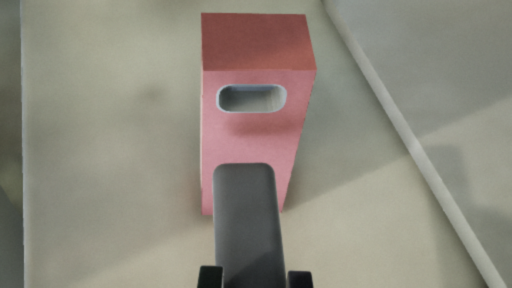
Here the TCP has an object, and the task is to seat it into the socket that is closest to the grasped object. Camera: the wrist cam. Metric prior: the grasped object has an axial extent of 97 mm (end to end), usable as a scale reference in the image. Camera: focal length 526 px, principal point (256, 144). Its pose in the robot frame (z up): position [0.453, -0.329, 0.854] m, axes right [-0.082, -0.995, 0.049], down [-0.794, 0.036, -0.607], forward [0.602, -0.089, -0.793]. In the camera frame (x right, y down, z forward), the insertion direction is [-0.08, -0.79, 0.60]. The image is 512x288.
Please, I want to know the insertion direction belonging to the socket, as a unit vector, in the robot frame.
[1.00, 0.00, 0.00]

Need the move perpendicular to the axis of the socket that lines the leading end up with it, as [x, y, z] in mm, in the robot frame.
[0.0, -4.0, 18.1]

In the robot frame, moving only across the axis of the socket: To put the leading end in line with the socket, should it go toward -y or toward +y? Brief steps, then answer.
Move to the right ≈ 5.7 mm, along [0.00, -1.00, 0.09]
Move away from the viewer ≈ -17.7 mm, along [0.00, -0.09, -1.00]
y: 5.7 × -1.0 + -17.7 × -0.09 = -4.1 mm
Answer: -y

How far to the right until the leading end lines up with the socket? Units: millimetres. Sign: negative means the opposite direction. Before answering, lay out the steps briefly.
Leading end at (242, 167), socket at (251, 98)
Gap along the axis ≈ 19.1 mm
Pushed straight in, it lands at (239, 128)
Its miss has a component of 14.4 px to the left
Scale that way ≈ 2.52 px/mm
Offset = 14.4 / 2.52 = 5.7 mm
Answer: +5.7

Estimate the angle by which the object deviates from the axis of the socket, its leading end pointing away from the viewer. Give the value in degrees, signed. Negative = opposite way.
-4

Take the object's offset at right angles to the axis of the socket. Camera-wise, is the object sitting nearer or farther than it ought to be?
farther

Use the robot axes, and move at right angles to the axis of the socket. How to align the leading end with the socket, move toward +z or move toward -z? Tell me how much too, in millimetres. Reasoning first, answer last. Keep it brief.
Move to the right ≈ 5.7 mm, along [0.00, -1.00, 0.09]
Move away from the viewer ≈ -17.7 mm, along [0.00, -0.09, -1.00]
z: 5.7 × 0.09 + -17.7 × -1.0 = 18.2 mm
Answer: +z, 18.2 mm

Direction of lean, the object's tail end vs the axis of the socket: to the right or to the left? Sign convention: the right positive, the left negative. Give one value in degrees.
-1

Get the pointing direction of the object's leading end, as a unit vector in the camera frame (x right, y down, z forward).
[-0.08, -0.84, 0.54]

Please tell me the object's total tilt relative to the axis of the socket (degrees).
4°
